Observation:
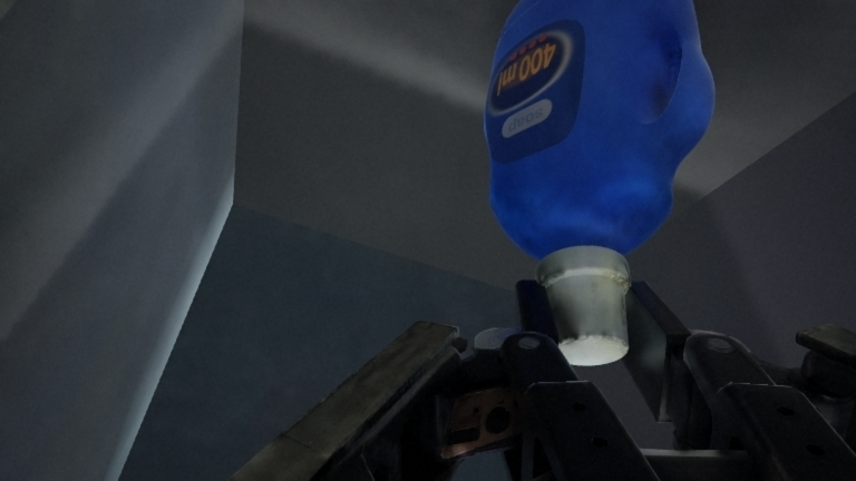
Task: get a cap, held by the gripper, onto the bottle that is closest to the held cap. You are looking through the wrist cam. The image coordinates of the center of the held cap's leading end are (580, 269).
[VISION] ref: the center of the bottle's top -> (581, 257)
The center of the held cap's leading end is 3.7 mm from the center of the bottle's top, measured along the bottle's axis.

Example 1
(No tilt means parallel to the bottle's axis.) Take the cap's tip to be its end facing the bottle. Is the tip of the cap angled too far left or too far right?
Too far left
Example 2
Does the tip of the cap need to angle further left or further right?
Further right
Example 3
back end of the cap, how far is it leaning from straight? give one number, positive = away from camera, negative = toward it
-2°
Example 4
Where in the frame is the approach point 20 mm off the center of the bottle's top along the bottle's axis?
(579, 322)
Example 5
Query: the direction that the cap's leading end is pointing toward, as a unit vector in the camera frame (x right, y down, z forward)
[0.05, -0.83, 0.55]
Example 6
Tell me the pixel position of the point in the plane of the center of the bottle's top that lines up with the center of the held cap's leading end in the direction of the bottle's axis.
(581, 257)
